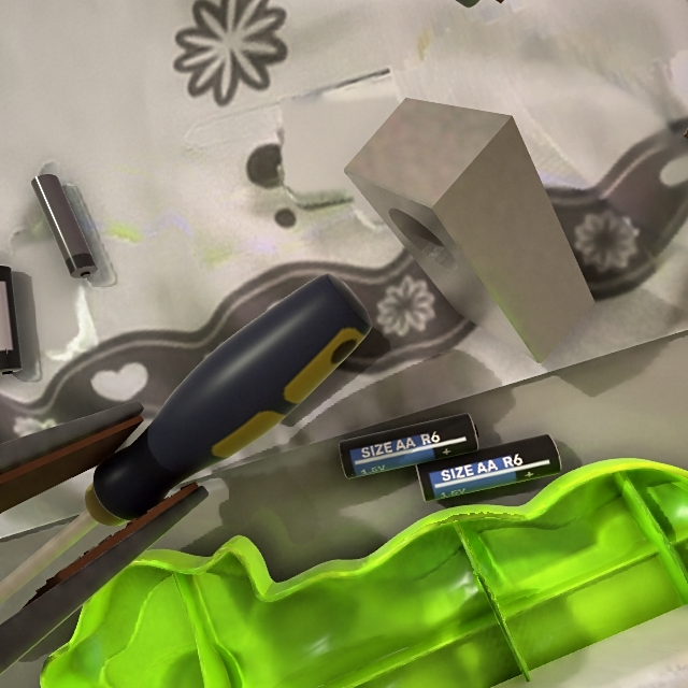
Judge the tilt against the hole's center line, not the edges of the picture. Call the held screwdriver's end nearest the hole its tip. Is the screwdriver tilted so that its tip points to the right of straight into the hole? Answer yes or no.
yes

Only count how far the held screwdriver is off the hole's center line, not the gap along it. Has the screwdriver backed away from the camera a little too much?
Yes

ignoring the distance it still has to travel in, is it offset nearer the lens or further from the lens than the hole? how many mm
further from the lens, 6 mm

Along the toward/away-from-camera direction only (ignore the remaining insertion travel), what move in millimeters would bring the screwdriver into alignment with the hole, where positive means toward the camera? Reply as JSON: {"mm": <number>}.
{"mm": 6}

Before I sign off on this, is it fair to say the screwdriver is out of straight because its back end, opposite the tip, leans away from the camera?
Yes

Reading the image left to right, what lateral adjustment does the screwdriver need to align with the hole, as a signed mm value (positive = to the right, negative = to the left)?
+4 mm

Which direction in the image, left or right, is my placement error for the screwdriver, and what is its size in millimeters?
Left, 4 mm
